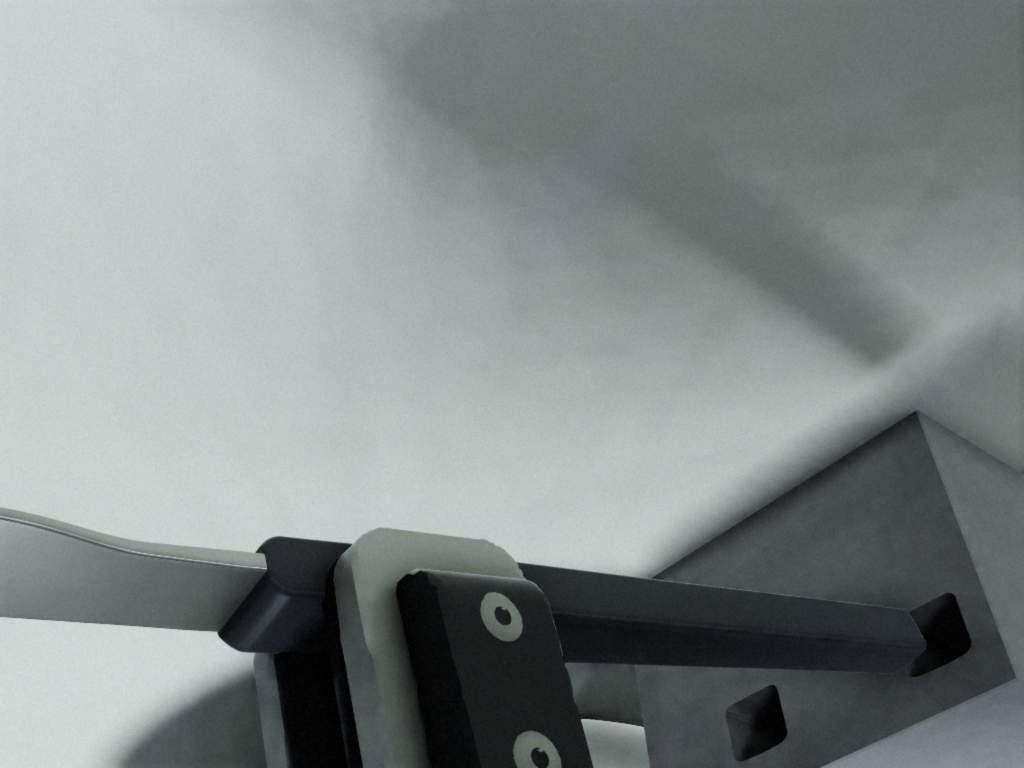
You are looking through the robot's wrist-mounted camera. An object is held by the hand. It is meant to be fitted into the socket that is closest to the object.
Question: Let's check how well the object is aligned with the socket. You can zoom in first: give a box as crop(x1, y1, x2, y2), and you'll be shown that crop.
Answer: crop(764, 490, 1024, 750)
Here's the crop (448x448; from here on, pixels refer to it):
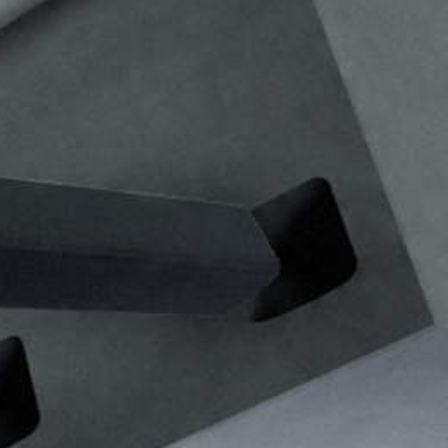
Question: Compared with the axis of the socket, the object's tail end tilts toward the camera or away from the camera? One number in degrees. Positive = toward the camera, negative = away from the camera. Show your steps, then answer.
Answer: Leading end at (233, 262)
20 mm back along its center line: (99, 251)
If it were straight, that would be at (96, 202)
The difference has a component of 17.8 px toward the camera
At about 9.16 px/mm, that's 17.8 / 9.16 = 1.9 mm
Its tail end leans asin(1.9 / 20) = 5° that way, so its leading end points away from the camera
So: 5
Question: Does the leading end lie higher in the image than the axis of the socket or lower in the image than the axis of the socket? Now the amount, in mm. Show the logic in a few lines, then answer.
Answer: Leading end at (233, 262), socket at (287, 251)
Gap along the axis ≈ 6.3 mm
Pushed straight in, it lands at (273, 279)
Its miss has a component of 31.1 px down in the image
Scale that way ≈ 10.7 px/mm
Offset = 31.1 / 10.7 = 2.9 mm
So: Lower, 2.9 mm
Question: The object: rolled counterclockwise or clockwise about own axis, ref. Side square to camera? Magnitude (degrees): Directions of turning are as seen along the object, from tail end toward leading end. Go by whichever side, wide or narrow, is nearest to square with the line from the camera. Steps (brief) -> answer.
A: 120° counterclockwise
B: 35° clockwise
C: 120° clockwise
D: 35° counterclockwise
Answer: Across its leading end, its midline runs from (213, 226) to (254, 298)
Square to the camera, that would run from (234, 220) to (233, 304)
So it's rolled about 35° counterclockwise
So: D
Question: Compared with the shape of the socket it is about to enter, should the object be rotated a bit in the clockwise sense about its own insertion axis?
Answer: Yes
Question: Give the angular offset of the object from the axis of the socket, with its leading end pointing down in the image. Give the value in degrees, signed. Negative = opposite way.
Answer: -11
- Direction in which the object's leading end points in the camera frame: [0.78, 0.18, 0.60]
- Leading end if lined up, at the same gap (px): (247, 233)
